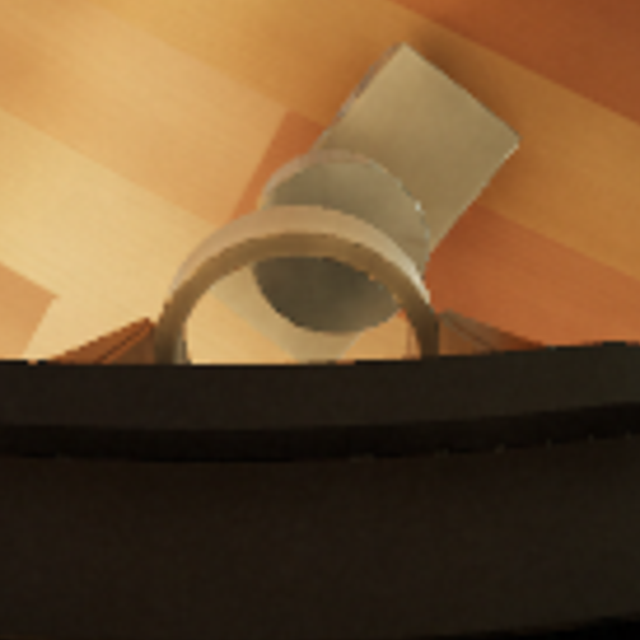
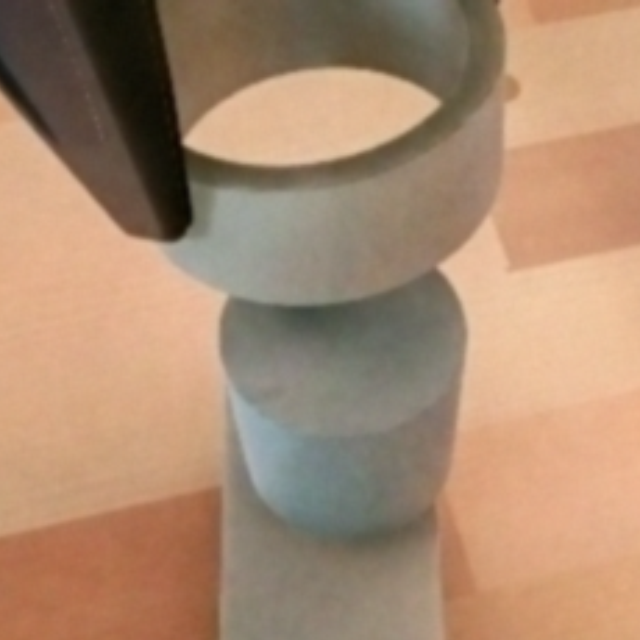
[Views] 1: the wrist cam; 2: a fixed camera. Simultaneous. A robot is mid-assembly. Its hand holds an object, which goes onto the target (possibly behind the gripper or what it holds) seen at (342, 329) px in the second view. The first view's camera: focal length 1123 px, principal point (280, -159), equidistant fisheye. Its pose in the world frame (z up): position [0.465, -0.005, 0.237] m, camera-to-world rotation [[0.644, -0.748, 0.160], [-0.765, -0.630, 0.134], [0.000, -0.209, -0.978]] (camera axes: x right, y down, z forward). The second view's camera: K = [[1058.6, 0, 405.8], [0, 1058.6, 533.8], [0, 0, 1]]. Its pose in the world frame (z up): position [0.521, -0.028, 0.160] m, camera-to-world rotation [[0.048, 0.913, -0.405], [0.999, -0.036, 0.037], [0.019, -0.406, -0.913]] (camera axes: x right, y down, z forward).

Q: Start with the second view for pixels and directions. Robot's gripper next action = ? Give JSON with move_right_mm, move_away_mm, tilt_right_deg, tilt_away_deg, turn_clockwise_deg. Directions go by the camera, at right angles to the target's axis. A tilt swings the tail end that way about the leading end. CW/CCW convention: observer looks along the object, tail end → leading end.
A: {"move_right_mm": 1.3, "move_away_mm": -13.0, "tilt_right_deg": 4, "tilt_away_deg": -6, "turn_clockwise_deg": 0}
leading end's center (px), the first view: (296, 332)
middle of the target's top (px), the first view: (339, 249)
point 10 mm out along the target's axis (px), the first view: (342, 258)
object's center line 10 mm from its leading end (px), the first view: (297, 356)
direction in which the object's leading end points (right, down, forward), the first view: [0.01, 0.09, 1.00]
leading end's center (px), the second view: (319, 167)
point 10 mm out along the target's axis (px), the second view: (339, 274)
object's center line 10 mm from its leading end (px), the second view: (306, 89)
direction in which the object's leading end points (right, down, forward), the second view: [0.06, 0.49, 0.87]
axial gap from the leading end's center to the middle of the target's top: 12.0 mm
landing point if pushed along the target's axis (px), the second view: (325, 240)
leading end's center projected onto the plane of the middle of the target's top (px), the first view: (295, 316)
